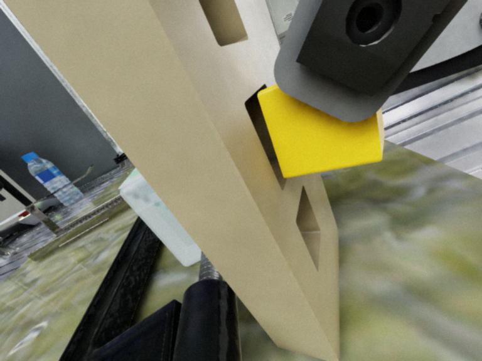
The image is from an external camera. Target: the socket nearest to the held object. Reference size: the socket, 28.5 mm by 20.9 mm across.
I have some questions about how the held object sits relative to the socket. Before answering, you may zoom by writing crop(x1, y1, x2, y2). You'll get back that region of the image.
crop(140, 20, 380, 260)
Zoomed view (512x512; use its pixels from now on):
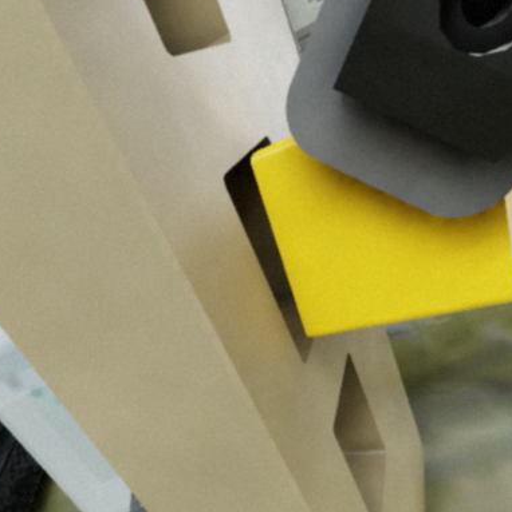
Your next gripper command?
Turn the held object 8° counterclockwise, as seen from its rear end. Then guide it straight in.
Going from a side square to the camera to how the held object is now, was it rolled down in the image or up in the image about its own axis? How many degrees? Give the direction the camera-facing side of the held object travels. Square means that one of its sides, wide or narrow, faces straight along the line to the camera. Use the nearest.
12° down
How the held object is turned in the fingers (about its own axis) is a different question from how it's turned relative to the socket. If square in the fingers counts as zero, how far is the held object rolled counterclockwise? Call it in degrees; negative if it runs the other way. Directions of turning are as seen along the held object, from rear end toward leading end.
-5
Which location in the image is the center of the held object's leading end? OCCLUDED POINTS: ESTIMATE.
(296, 236)
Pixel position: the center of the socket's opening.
(285, 248)
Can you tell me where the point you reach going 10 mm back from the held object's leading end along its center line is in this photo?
(369, 215)
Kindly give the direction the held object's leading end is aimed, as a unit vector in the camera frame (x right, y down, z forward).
[-0.85, 0.15, 0.50]
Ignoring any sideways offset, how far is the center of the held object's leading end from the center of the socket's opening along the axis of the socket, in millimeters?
2.4 mm
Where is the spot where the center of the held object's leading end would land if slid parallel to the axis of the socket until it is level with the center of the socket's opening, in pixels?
(280, 240)
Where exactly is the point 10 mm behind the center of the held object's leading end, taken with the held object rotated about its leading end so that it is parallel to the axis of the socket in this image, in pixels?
(368, 213)
